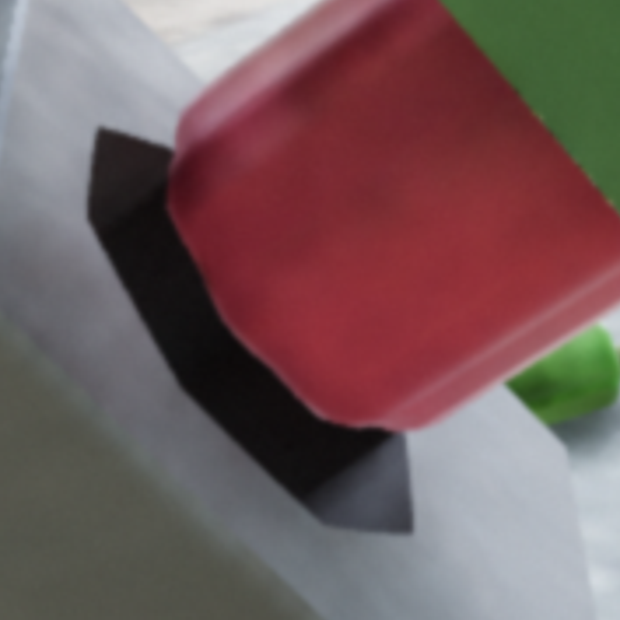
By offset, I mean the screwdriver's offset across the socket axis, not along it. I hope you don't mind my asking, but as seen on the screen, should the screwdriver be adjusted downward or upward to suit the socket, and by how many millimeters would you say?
Downward, 1.3 mm
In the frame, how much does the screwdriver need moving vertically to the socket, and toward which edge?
1.3 mm, toward the bottom edge
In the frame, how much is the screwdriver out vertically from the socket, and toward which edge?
1.3 mm, toward the top edge
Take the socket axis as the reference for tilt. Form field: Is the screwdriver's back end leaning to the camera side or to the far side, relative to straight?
The back end leans 3° to the camera side.
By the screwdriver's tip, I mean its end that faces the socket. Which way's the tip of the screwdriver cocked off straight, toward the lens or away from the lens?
Away
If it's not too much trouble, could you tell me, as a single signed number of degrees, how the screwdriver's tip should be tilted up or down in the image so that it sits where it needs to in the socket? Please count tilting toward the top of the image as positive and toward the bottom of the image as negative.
-2°
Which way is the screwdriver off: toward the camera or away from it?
Away from the camera, 2.0 mm.
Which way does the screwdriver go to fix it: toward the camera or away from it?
Toward the camera, 2.0 mm.
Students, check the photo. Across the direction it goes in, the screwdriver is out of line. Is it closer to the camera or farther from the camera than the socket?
Farther
